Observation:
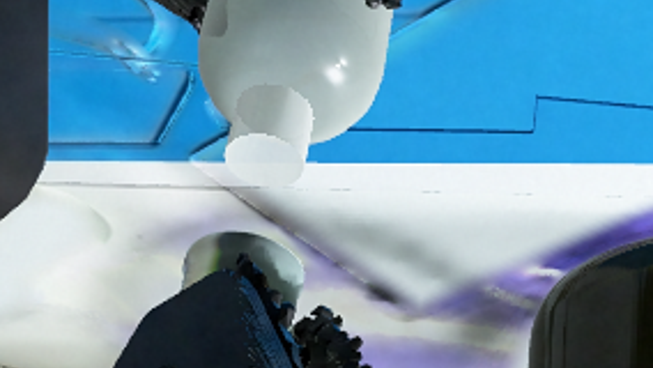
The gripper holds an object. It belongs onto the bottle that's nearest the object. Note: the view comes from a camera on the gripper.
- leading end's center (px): (244, 268)
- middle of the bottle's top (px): (264, 161)
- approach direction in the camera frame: [0.12, -0.80, 0.59]
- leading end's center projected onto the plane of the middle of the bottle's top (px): (272, 136)

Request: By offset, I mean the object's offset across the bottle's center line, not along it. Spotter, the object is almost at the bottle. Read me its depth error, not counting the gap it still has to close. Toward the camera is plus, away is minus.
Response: +5.4 mm

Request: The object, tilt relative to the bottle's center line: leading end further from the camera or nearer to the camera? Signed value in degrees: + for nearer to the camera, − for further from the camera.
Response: 0.0

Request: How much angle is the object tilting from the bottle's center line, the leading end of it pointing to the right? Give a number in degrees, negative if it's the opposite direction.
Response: -0.1
